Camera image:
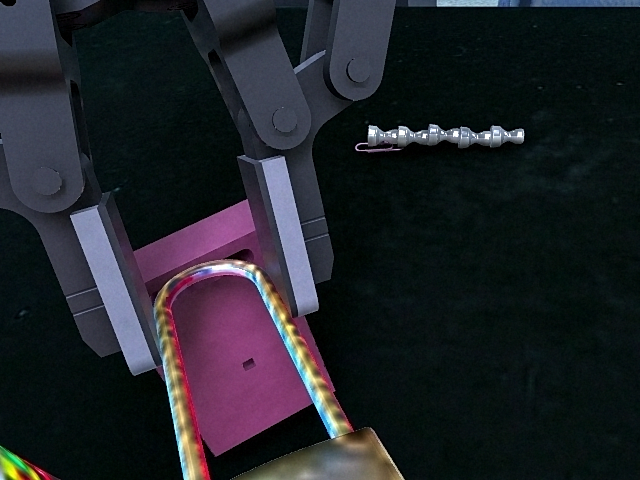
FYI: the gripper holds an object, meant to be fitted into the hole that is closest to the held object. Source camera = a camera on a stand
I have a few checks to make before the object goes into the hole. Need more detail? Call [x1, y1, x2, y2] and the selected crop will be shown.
[20, 90, 410, 480]
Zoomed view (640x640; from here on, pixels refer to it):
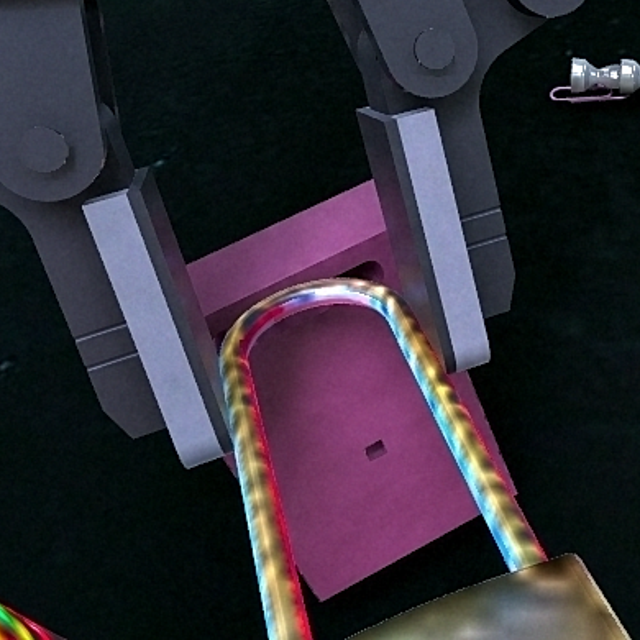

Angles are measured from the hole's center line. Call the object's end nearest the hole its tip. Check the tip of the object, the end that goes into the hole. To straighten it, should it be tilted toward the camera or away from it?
Away from it

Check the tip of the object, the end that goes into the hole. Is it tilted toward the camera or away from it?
Toward the camera

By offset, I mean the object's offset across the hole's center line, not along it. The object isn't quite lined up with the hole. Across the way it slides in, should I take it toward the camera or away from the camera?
away

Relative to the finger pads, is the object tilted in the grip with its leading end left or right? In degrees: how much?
Left, 2°

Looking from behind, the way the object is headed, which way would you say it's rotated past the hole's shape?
Clockwise.

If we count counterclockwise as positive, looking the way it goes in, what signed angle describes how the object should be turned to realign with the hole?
10°

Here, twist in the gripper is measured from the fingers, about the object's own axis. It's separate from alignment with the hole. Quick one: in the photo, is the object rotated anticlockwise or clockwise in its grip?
It's rotated clockwise in its grip.

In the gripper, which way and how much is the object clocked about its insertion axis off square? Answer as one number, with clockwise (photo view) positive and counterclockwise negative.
2°

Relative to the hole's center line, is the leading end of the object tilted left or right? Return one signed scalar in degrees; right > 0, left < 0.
0

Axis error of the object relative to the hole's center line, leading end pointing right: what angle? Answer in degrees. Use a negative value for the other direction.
0

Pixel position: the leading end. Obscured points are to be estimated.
(298, 290)

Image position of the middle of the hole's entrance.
(300, 308)

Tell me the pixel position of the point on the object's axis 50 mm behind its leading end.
(386, 500)

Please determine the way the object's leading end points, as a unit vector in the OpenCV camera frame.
[-0.39, -0.46, 0.80]

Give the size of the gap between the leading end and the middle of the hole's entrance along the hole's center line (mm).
3.5 mm

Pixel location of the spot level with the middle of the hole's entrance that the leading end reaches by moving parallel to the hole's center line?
(294, 281)

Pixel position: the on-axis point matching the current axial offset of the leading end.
(304, 318)

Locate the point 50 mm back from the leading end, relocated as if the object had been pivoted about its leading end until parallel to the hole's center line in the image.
(381, 489)
